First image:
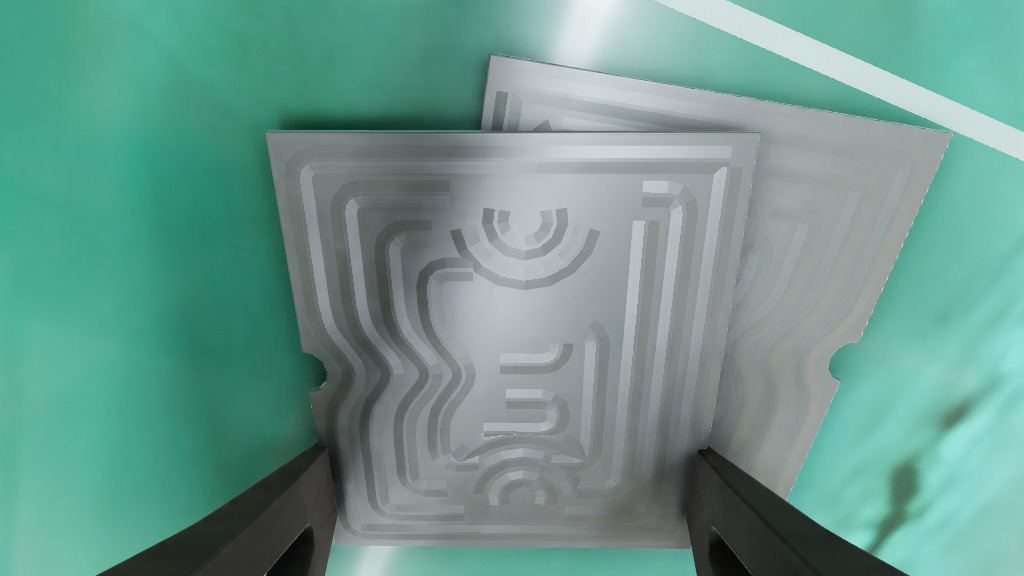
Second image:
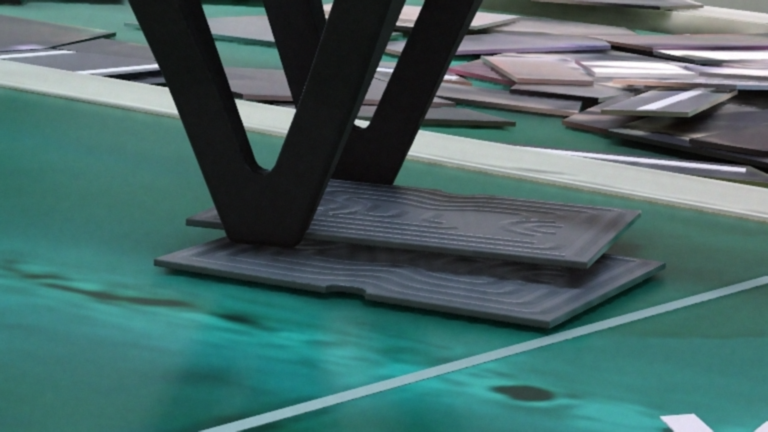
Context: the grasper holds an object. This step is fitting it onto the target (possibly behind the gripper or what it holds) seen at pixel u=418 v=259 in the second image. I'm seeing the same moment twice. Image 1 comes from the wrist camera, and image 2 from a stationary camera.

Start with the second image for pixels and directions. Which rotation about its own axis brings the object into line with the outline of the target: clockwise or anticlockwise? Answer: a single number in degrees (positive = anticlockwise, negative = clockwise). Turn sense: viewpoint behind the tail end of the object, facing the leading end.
-9

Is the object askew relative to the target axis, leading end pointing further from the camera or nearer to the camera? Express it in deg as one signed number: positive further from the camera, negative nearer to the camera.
-1

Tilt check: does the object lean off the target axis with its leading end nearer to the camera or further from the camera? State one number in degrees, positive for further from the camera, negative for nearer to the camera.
-1

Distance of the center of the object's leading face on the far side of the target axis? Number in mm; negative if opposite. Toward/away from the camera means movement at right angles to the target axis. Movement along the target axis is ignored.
25.3

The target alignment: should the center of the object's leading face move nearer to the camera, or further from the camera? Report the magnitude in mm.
nearer, 25.3 mm
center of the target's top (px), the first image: (657, 334)
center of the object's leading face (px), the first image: (512, 368)
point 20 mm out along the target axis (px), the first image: (687, 403)
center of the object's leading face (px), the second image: (423, 223)
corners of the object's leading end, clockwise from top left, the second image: (185, 227), (284, 181), (640, 219), (586, 271)
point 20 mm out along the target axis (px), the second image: (425, 158)
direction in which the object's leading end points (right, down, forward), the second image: [-0.07, 0.98, 0.16]
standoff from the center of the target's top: 2.7 mm
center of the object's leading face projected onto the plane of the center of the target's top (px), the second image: (422, 236)
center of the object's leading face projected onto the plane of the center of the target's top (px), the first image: (512, 359)

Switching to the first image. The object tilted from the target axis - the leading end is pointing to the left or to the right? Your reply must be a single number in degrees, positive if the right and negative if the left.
1

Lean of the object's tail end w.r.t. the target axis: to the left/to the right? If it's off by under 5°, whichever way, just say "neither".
neither
